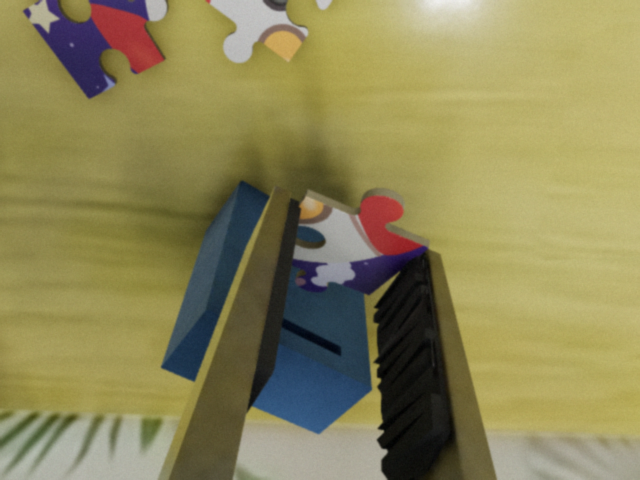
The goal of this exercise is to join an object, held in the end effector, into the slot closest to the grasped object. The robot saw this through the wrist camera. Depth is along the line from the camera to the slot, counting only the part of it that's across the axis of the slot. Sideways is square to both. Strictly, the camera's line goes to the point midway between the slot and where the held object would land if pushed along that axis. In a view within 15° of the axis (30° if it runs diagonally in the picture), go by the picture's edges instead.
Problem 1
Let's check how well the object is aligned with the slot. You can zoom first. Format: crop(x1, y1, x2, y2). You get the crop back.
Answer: crop(130, 30, 470, 370)
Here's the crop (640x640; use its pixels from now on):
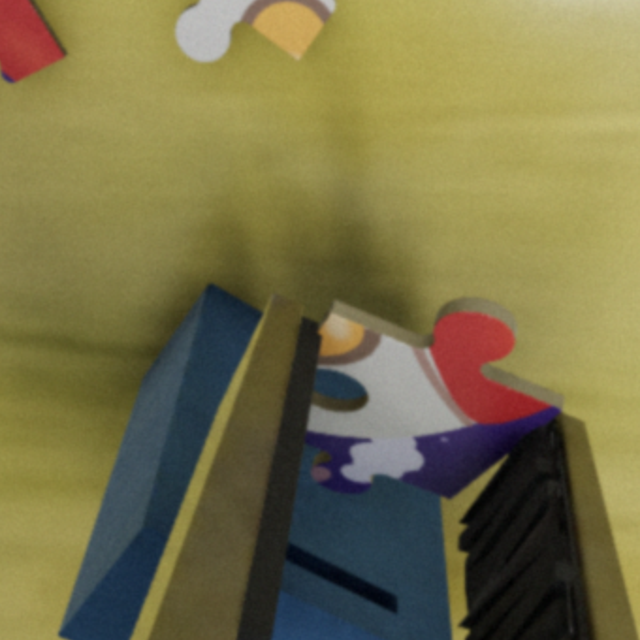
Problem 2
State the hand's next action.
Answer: Swing the object's rear end 26° away from the viewer, pivoting on its leading end. Shift the object 6.5 mm to the right and 0.7 mm toward the viewer. Then push it straight in.
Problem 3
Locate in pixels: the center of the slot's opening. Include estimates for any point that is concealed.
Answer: (314, 564)
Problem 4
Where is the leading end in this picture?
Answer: (331, 483)
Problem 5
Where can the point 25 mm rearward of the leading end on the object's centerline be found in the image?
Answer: (397, 413)
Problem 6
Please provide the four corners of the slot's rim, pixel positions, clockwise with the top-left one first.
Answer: (228, 512), (396, 596), (397, 614), (225, 530)
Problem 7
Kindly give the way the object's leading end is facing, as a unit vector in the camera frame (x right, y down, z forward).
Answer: [-0.36, 0.44, 0.82]
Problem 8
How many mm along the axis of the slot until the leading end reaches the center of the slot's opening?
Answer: 12.8 mm
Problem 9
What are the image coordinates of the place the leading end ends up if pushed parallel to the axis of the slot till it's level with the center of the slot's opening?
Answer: (286, 533)
